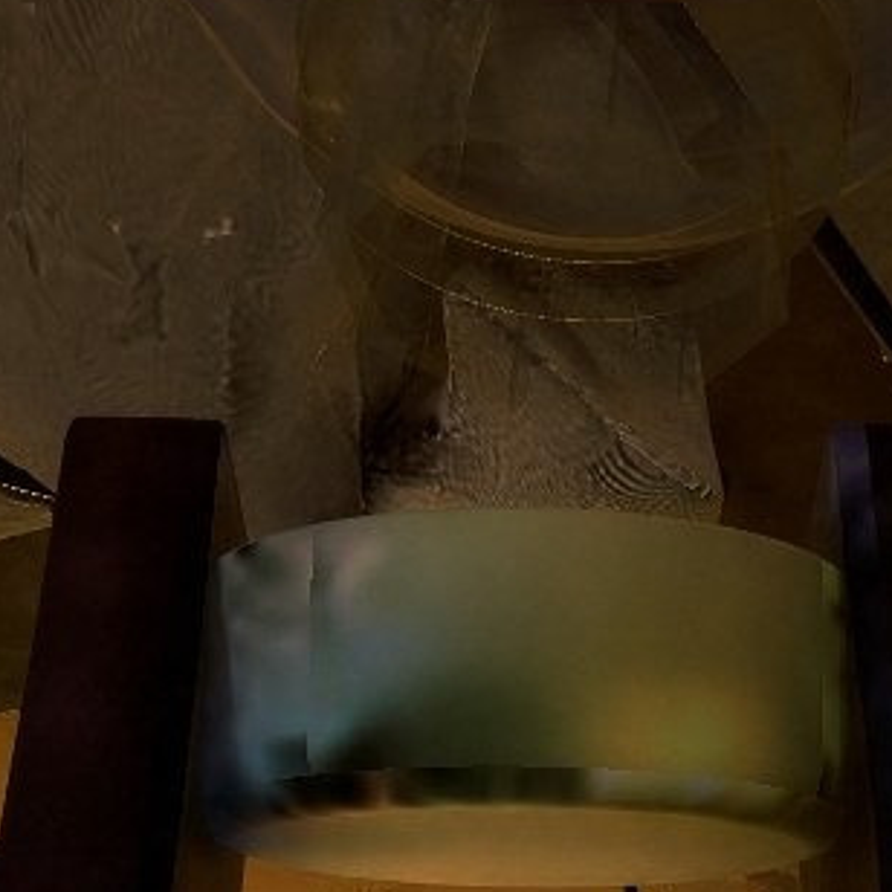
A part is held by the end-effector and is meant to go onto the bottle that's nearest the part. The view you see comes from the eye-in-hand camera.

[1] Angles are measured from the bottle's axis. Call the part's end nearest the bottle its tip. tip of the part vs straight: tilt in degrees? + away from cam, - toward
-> -16°
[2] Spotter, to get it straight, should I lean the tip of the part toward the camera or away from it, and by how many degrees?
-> Away from the camera, 16°
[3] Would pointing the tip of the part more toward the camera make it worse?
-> Yes
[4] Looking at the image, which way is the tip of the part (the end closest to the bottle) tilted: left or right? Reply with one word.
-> left
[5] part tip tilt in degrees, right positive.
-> -5
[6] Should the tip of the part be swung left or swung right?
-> It should be swung right.
